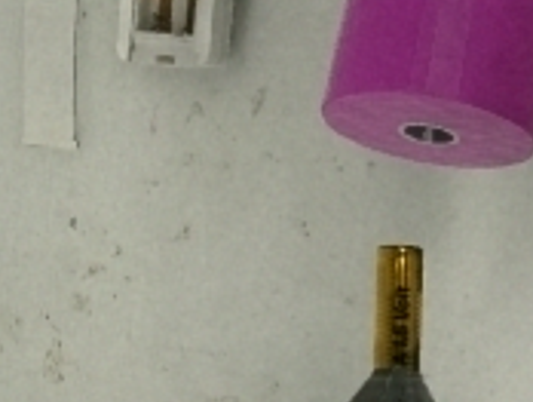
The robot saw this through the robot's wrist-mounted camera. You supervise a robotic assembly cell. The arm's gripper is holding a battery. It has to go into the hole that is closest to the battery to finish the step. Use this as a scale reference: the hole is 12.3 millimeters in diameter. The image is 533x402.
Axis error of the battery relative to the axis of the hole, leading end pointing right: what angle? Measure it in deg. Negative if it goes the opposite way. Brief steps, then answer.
Leading end at [400, 246]
20 mm back along its center line: [397, 339]
If it were straight, that would be at [384, 338]
The difference has a component of 13.3 px right
At about 4.67 px/mm, that's 13.3 / 4.67 = 2.8 mm
Its rear end leans asin(2.8 / 20) = 8° that way, so its leading end points left
Final answer: -8
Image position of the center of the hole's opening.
[428, 134]
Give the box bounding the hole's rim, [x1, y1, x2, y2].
[403, 125, 454, 143]
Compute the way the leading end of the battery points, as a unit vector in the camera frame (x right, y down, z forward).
[0.03, -1.00, 0.05]
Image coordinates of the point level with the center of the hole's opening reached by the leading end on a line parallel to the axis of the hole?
[422, 120]
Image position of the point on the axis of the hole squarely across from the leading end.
[407, 254]
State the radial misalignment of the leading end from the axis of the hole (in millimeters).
9.4
